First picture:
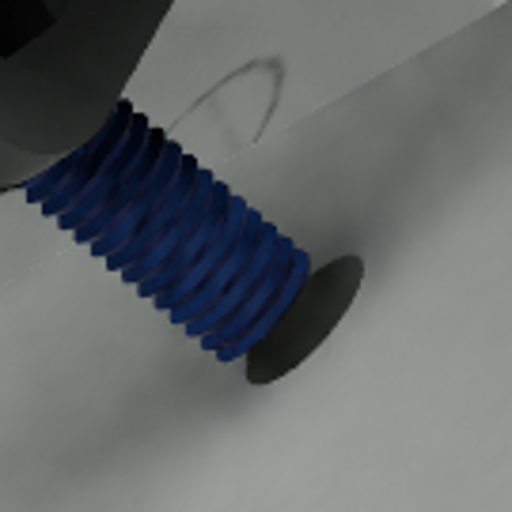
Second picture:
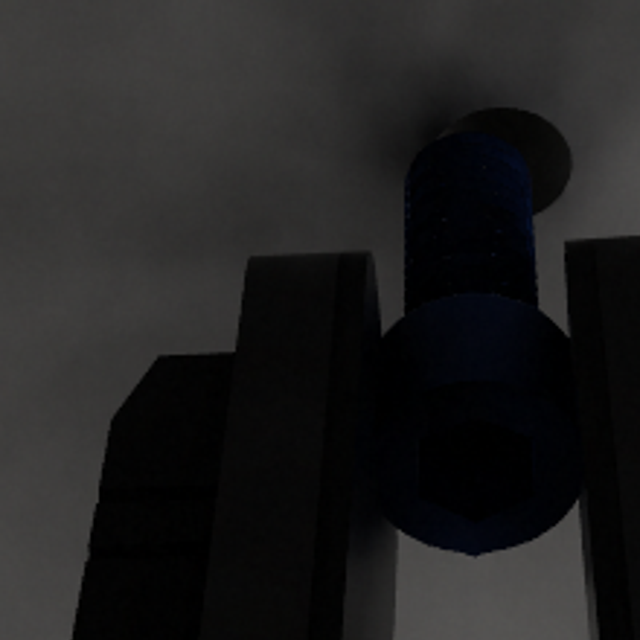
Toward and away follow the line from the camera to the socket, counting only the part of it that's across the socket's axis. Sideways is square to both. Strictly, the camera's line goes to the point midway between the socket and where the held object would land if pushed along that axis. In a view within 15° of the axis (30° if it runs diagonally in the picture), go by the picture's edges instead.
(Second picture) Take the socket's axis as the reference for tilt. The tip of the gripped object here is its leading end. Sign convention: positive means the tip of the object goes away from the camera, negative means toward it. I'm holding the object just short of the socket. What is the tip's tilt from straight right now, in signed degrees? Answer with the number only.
3
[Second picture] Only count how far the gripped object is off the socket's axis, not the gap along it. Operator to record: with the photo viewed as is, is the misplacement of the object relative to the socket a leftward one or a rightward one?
Leftward
